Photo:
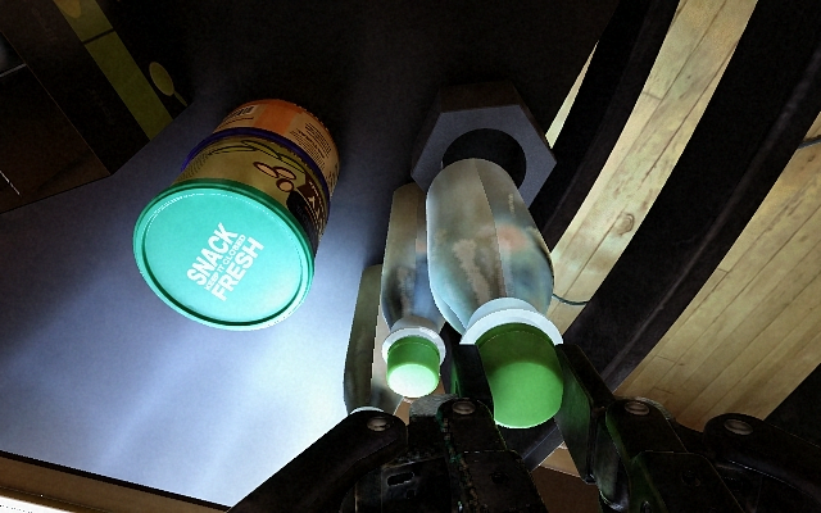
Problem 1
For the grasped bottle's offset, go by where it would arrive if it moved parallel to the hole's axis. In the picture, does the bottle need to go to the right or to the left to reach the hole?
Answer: It needs to go to the right.
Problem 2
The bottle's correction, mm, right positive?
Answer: 9.2 mm
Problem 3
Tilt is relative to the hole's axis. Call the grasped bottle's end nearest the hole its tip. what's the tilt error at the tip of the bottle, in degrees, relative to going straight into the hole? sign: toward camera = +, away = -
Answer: -9°
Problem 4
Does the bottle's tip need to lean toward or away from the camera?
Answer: It needs to lean toward the camera.
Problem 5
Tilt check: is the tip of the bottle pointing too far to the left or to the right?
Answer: left
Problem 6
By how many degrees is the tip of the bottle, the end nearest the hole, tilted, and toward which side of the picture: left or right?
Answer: 3° to the left
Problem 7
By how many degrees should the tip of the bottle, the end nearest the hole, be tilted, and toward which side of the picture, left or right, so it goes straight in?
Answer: 3° to the right
